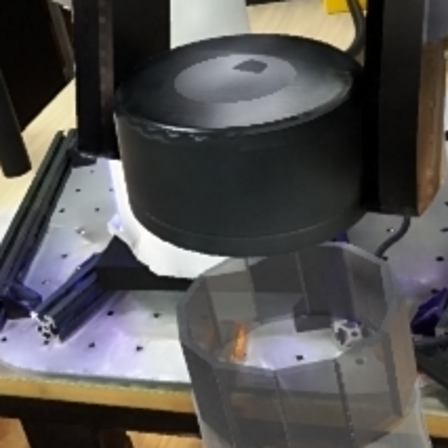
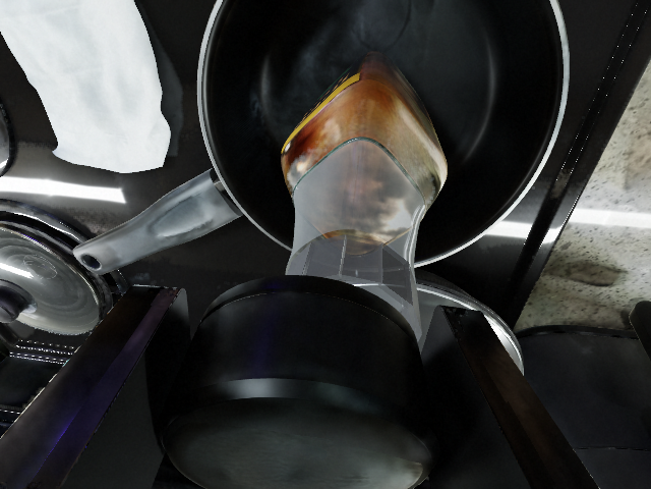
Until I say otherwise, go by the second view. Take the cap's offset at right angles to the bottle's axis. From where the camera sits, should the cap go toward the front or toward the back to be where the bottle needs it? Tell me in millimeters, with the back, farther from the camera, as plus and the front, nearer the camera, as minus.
+10 mm
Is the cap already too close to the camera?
Yes
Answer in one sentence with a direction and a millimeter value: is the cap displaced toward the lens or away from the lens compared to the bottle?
It is displaced 10 mm toward the lens.
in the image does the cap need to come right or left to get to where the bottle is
right
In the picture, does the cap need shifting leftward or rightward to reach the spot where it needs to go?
It needs shifting rightward.
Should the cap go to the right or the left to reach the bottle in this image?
The right
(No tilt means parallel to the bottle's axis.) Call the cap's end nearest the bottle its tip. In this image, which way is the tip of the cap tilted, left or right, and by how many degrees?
Left, 6.3 degrees
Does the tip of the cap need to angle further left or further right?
Further right
